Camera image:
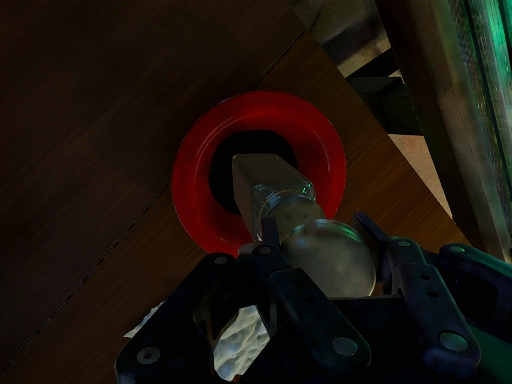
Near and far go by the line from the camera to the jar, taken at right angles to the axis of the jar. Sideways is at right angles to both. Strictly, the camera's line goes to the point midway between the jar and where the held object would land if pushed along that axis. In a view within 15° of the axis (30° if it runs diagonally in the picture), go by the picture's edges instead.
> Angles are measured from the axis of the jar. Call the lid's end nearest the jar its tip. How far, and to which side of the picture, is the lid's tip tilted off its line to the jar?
11.3° to the right

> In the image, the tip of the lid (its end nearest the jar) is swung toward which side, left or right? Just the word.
right

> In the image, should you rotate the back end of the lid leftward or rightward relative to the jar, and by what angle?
Rightward, 11.3°
